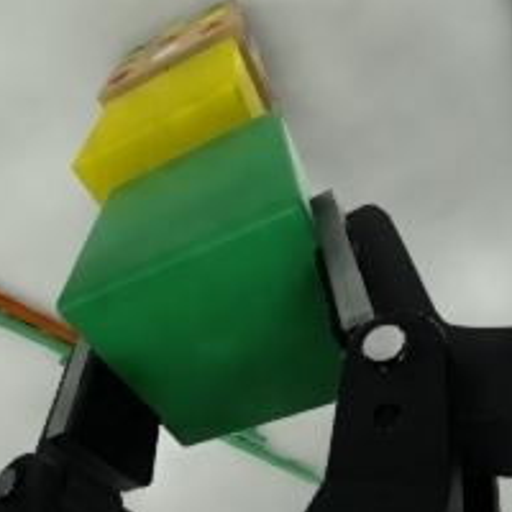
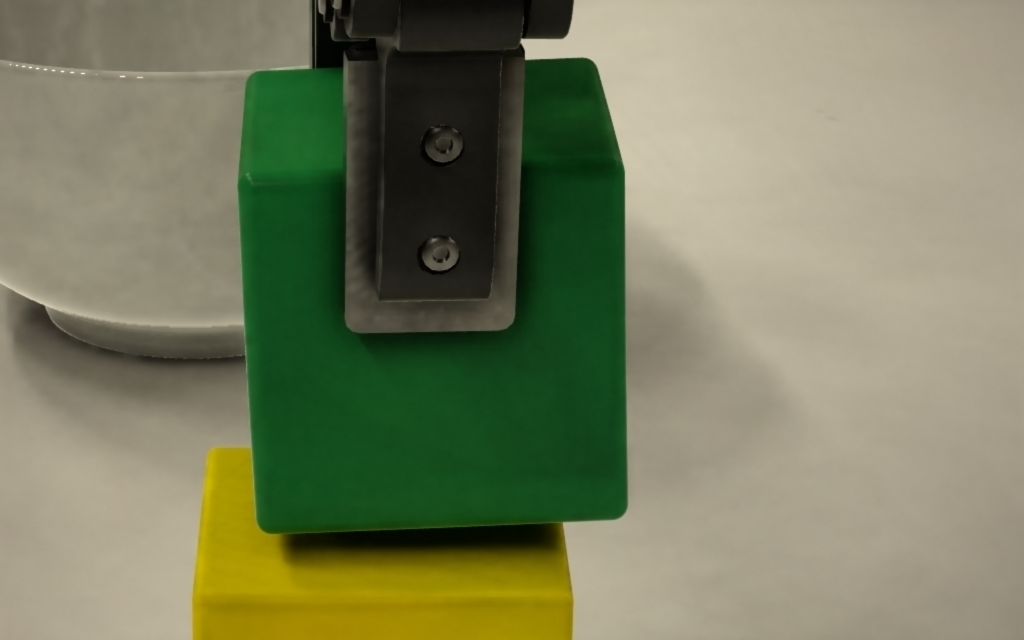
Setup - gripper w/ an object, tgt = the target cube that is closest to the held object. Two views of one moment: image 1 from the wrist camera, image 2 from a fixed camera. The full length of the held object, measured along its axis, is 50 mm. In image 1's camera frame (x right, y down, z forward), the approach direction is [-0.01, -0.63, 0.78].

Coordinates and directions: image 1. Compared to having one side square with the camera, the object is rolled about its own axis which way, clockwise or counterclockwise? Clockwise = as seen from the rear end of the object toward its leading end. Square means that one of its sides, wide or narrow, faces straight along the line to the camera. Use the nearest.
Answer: counterclockwise

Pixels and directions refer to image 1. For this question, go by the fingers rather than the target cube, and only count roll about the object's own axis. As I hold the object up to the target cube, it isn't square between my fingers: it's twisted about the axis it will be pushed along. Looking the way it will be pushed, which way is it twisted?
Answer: Clockwise

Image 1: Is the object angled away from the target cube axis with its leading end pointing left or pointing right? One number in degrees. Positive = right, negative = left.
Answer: 0.9

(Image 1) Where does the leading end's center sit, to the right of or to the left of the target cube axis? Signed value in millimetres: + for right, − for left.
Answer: 10.5

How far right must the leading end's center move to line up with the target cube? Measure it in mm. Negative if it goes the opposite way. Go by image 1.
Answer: -10.5

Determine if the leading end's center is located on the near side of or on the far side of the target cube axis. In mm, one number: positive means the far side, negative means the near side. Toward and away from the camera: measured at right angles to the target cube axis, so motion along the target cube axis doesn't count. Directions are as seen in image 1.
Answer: 3.0

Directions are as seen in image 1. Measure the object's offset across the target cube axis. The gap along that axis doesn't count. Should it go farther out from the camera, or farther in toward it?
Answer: Farther in toward the camera, 3.0 mm.

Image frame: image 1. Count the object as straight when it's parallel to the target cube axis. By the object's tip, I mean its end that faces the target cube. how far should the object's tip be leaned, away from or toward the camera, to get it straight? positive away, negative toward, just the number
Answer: -2.7°

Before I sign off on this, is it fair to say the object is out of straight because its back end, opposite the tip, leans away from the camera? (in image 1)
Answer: No

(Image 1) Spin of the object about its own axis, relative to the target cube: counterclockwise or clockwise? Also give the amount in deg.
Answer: 0.2 degrees counterclockwise
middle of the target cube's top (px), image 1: (193, 204)
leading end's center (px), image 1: (230, 224)
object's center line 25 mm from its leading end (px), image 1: (230, 276)
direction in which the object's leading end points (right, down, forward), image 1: [0.00, -0.59, 0.81]
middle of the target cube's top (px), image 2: (381, 515)
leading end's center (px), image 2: (438, 460)
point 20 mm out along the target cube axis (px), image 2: (383, 379)
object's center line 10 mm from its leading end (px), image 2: (435, 393)
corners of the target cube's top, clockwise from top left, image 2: (206, 443), (554, 444), (575, 595), (189, 595)
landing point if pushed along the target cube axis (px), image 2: (437, 493)
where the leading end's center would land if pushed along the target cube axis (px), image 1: (230, 215)

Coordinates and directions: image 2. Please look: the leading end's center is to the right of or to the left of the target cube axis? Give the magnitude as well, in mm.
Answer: 7.6 mm right
